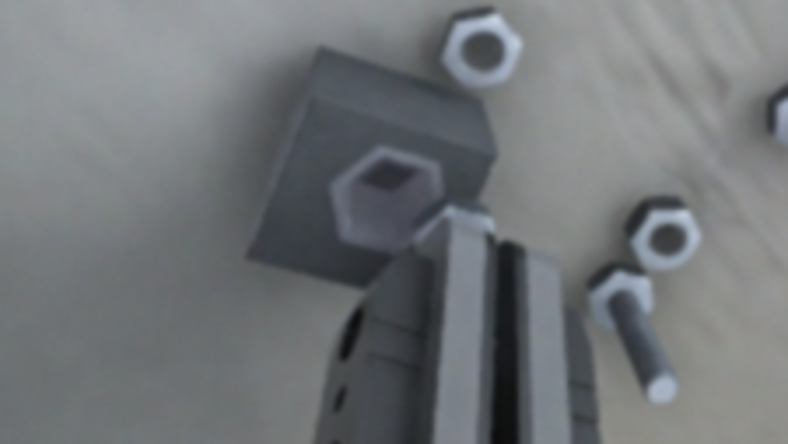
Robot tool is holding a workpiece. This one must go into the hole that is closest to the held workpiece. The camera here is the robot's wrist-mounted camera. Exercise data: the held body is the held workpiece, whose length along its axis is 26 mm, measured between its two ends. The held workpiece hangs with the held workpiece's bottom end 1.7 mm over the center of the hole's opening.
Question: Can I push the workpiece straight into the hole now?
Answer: No. Shift the workpiece 8.7 mm to the left and 5.6 mm toward the viewer. Then guide it straight in.
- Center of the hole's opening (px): (389, 201)
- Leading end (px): (451, 230)
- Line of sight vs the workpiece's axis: 34 degrees
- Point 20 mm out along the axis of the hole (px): (395, 283)
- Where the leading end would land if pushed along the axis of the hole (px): (450, 224)
